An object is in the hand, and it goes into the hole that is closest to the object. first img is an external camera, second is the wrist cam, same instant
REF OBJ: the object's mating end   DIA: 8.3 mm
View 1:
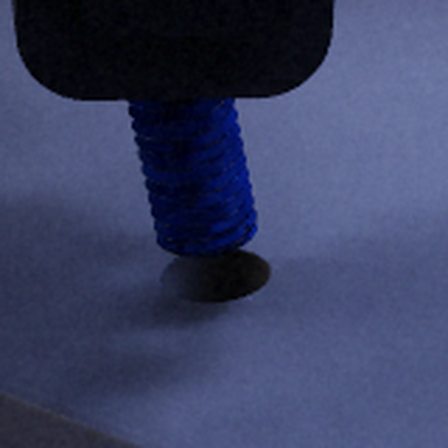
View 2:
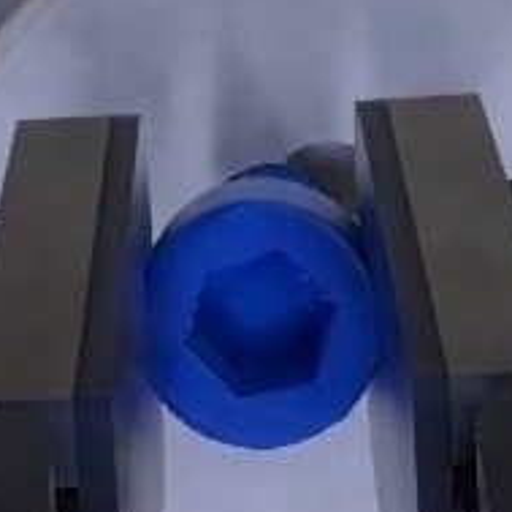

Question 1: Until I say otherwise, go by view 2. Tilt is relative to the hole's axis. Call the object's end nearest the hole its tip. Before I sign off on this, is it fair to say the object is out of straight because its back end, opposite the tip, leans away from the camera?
No

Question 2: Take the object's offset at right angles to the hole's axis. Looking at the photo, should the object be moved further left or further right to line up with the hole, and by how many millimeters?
Further right, 3.6 mm

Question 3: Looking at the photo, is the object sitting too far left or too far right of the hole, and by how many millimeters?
Too far left, 3.6 mm

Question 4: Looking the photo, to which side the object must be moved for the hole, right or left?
Right
